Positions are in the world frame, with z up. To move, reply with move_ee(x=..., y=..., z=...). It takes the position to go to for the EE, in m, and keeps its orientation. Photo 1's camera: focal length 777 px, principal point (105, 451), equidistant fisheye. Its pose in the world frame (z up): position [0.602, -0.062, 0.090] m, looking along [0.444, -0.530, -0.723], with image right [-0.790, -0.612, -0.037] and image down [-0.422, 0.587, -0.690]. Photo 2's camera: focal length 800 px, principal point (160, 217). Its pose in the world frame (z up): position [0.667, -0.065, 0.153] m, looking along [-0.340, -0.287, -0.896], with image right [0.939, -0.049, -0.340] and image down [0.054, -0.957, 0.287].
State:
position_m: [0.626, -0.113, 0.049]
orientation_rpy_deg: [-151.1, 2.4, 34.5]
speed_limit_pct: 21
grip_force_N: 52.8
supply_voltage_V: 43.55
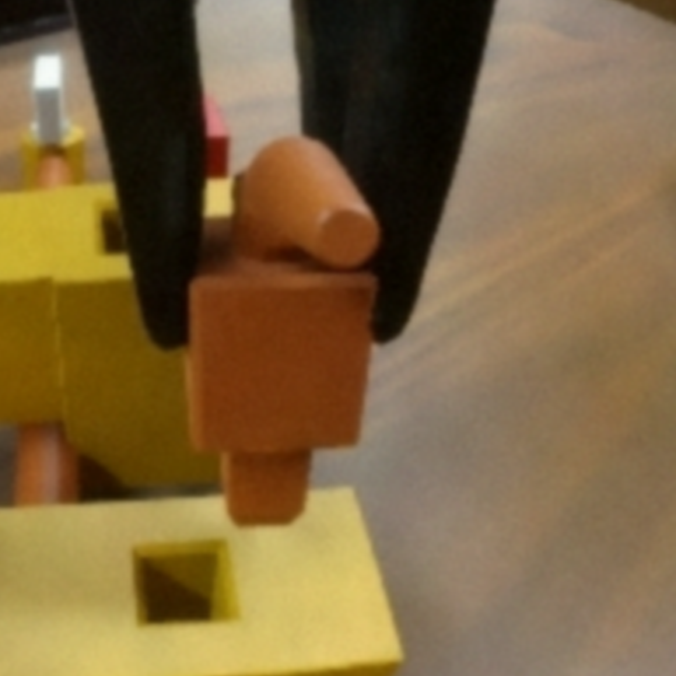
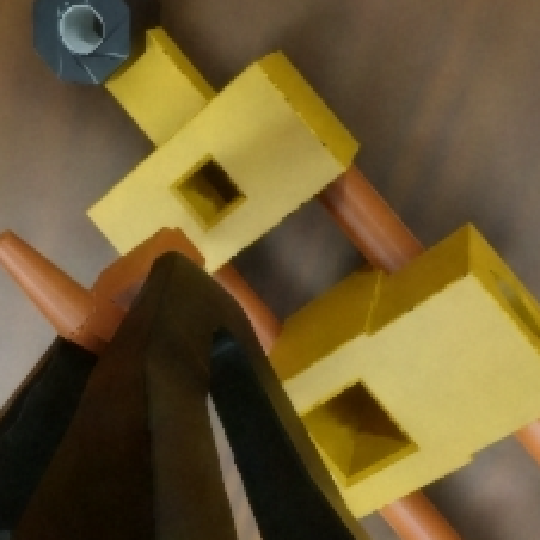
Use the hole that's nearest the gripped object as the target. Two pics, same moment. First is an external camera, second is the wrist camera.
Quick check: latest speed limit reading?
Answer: 21%

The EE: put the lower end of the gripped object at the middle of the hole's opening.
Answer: move_ee(x=0.630, y=-0.105, z=0.043)

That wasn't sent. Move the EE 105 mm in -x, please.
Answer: move_ee(x=0.521, y=-0.113, z=0.049)
